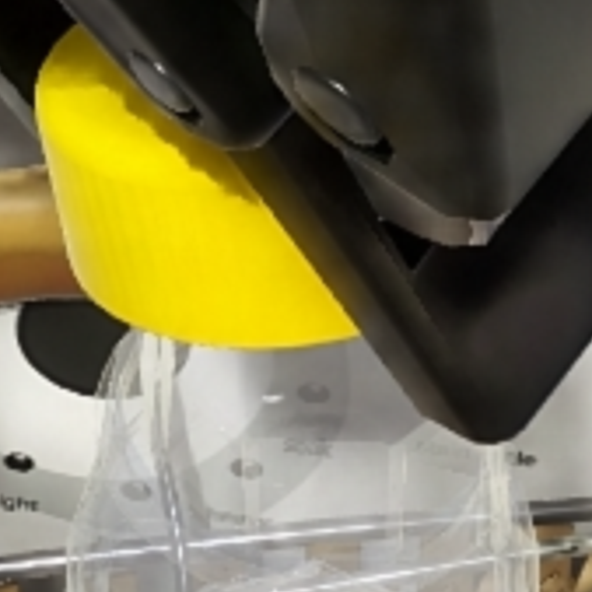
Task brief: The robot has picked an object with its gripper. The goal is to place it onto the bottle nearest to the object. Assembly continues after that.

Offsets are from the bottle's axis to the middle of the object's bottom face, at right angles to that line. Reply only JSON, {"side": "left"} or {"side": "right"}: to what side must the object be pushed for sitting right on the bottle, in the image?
{"side": "right"}
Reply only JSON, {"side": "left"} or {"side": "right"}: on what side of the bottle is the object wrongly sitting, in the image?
{"side": "left"}
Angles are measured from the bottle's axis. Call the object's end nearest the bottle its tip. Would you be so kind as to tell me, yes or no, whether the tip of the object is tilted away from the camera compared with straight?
No
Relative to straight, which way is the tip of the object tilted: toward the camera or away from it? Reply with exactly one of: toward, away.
toward
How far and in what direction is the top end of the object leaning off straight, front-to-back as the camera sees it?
11° away from the camera
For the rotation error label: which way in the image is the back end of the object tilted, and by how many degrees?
Left, 7°
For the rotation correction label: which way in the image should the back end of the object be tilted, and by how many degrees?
Right, 7°
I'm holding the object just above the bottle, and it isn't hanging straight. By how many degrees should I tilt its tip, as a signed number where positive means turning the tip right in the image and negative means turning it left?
-7°
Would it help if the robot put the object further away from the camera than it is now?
No
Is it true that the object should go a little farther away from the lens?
No
